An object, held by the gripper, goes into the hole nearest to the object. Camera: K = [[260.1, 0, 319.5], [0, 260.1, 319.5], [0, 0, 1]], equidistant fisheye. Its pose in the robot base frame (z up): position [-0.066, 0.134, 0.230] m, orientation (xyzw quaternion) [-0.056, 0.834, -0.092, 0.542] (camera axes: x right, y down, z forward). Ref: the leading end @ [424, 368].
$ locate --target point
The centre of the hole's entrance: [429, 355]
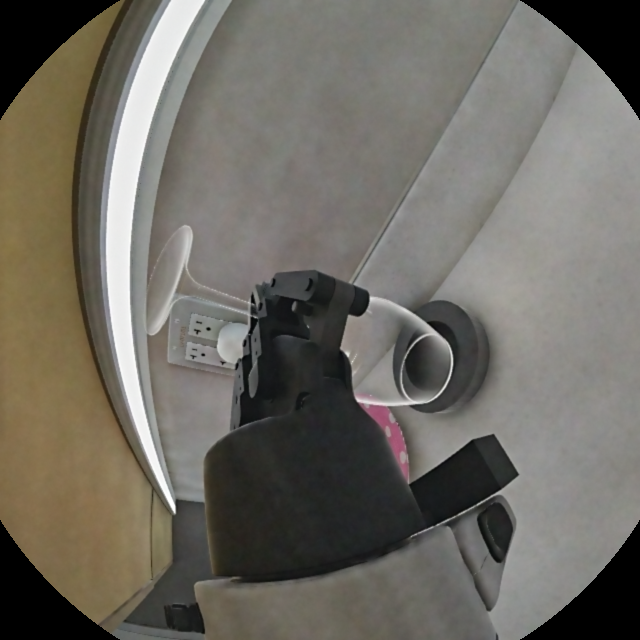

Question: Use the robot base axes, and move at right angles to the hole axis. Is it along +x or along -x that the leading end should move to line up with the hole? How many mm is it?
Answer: +x, 17.1 mm
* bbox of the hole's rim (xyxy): [405, 320, 458, 391]
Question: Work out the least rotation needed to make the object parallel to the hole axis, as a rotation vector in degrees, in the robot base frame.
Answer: [-6, -3, 0]
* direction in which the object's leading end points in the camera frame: [0.89, 0.32, 0.33]
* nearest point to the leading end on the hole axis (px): [414, 352]
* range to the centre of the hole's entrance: 27.5 cm
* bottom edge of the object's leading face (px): [414, 402]
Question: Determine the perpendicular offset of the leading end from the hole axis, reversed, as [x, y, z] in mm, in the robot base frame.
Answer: [17.1, -13.0, 0.0]
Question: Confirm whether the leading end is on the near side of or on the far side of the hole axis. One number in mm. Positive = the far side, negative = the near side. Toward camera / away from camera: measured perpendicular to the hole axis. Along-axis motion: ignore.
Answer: -17.2
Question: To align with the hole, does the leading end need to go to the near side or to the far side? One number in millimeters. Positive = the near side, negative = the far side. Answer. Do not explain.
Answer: -17.2
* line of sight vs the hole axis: 41°
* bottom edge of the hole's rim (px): [422, 390]
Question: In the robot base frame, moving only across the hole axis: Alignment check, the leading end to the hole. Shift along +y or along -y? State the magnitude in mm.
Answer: -y, 13.0 mm
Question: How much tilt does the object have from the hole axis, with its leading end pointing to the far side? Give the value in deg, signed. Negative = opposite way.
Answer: -3
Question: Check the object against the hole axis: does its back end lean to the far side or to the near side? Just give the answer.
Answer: far side
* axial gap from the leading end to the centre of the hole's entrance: 22.6 mm
